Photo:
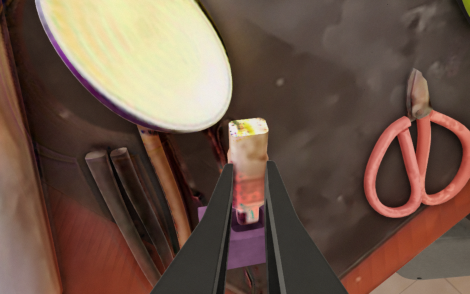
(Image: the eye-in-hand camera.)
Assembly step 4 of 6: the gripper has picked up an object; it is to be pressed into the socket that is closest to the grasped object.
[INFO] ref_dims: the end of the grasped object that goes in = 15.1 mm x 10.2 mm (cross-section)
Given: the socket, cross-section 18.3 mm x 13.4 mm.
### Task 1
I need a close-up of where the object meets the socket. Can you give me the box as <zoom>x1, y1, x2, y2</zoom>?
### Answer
<zoom>210, 160, 340, 290</zoom>
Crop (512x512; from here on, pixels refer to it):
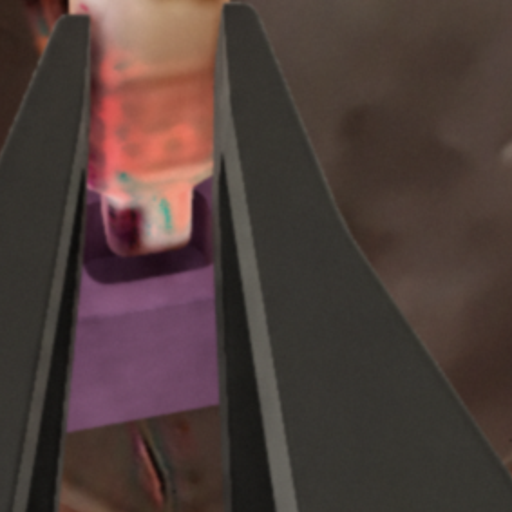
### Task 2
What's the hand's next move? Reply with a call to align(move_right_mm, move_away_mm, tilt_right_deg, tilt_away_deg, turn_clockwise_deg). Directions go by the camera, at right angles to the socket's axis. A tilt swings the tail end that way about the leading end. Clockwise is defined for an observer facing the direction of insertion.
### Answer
align(0.2, 0.1, 0, 0, -2)
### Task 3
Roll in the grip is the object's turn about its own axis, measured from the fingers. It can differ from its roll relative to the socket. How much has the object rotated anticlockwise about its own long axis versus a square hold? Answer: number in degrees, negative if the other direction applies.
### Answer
11
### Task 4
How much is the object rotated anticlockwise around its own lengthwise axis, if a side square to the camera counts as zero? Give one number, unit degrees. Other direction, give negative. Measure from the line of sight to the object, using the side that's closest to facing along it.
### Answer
10
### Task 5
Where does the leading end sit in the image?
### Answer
x=145, y=221
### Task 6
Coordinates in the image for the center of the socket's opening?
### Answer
x=147, y=234
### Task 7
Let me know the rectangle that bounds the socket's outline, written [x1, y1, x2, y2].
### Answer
[72, 184, 226, 288]
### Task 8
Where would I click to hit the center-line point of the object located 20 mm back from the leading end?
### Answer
x=145, y=121
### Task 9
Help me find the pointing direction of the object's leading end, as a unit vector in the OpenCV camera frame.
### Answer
[0.03, 0.75, 0.66]
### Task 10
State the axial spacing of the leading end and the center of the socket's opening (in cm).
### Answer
0.3
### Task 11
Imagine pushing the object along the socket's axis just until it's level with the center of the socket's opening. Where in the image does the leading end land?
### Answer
x=145, y=235
